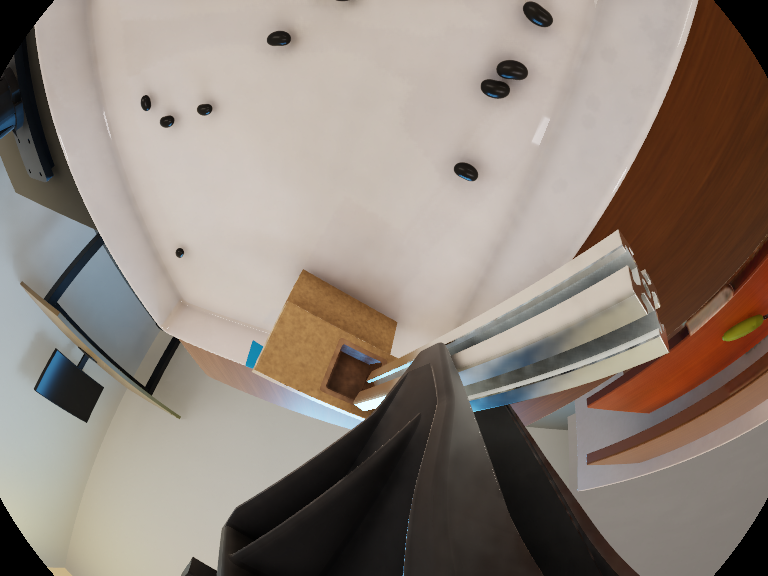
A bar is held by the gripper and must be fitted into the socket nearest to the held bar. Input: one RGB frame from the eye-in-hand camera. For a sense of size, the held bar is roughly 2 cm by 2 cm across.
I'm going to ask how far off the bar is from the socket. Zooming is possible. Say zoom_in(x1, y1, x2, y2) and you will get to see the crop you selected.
zoom_in(300, 310, 470, 480)
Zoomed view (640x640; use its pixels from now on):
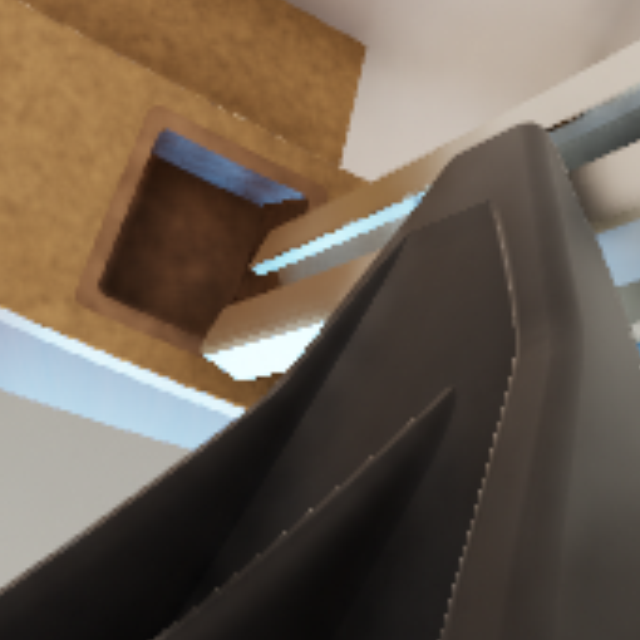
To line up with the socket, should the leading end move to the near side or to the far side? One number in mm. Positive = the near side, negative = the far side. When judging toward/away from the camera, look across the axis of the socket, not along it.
10.0
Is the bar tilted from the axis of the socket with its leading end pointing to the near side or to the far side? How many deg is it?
far side, 1°
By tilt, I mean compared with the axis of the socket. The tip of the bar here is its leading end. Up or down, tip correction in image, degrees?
Up 7°
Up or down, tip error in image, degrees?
Down 7°
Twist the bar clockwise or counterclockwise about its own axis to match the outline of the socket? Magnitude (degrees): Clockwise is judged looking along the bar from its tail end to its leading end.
counterclockwise, 13°
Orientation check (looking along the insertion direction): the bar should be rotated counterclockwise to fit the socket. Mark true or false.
True
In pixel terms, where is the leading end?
(297, 330)
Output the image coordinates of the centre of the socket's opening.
(208, 244)
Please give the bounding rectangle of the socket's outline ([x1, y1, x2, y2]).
[94, 125, 311, 360]
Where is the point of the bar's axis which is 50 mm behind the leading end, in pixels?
(533, 257)
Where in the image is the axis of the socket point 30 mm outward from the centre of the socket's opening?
(319, 226)
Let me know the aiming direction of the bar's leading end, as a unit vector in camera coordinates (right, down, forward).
[-0.45, 0.43, 0.78]
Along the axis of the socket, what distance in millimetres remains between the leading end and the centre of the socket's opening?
3.7 mm
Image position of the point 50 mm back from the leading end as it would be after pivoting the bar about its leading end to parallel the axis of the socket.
(549, 325)
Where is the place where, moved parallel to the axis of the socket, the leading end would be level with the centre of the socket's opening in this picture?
(284, 330)
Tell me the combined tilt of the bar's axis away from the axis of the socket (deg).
7°
